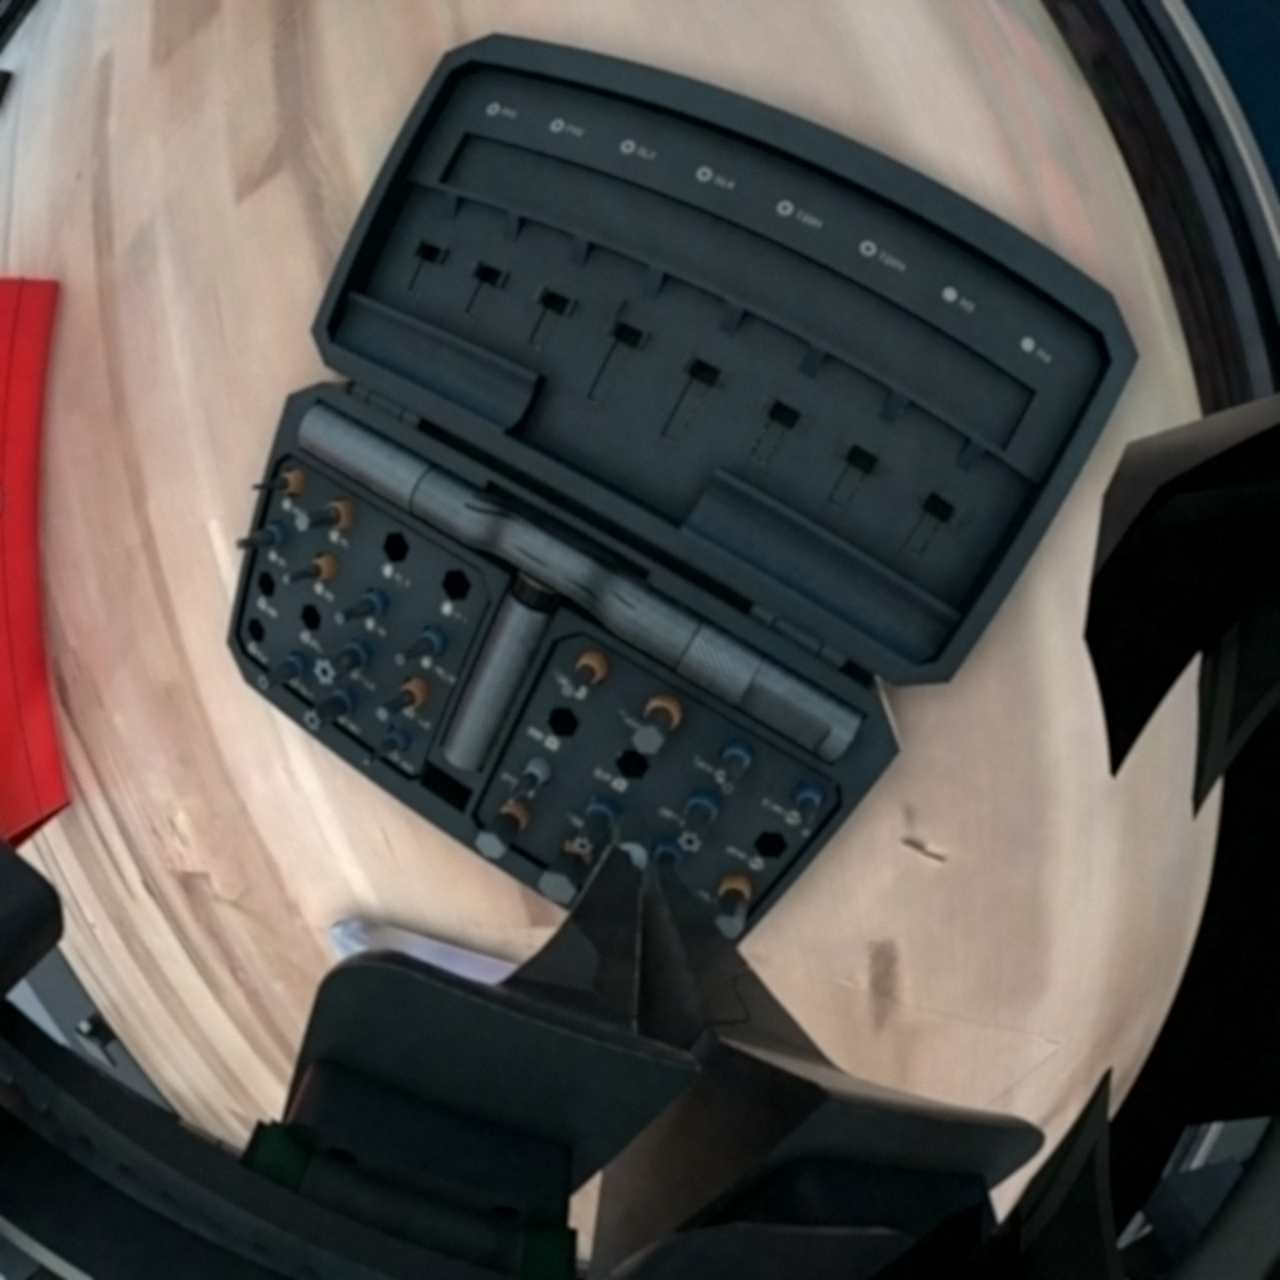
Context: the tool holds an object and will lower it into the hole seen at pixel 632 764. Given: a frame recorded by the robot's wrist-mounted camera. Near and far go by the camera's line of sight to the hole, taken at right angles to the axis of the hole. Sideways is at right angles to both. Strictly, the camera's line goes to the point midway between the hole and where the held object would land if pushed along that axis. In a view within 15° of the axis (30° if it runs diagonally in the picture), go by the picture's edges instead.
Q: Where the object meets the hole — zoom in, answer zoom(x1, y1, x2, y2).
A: zoom(540, 730, 710, 900)
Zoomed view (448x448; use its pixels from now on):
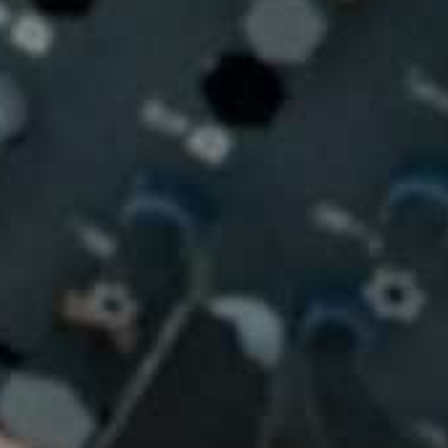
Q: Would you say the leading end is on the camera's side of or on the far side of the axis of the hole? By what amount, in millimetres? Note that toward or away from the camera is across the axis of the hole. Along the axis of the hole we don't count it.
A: 2.0 mm to the far side
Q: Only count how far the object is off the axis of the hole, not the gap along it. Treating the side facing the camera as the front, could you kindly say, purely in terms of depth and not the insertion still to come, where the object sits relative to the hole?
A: Behind it
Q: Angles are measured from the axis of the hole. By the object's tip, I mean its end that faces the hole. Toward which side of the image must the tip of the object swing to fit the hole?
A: Right
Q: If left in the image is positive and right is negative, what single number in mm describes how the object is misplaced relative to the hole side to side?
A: -6.0 mm
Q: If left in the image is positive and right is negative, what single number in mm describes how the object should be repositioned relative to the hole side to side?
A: +6.0 mm
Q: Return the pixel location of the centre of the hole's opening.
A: (243, 91)
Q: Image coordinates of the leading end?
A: (240, 251)
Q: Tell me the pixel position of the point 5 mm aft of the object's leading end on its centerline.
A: (239, 292)
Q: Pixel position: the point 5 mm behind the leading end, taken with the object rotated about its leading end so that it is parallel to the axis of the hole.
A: (222, 286)
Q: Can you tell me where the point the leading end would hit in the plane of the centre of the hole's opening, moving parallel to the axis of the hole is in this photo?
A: (296, 143)
